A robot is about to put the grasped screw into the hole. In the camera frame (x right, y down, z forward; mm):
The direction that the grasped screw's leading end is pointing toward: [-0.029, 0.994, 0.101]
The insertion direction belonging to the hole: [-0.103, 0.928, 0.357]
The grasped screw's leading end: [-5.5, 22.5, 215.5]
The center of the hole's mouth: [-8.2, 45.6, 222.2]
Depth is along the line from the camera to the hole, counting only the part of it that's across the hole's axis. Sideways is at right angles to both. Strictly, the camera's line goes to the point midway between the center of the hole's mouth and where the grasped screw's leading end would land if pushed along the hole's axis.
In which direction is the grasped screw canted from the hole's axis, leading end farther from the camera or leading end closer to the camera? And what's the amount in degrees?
15° closer

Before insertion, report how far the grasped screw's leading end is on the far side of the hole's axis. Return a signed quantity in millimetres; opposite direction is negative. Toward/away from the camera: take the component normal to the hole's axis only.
2.0

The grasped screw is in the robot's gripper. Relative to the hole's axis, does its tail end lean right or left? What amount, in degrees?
4° left

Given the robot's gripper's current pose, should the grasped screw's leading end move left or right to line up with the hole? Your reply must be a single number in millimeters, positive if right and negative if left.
-0.2
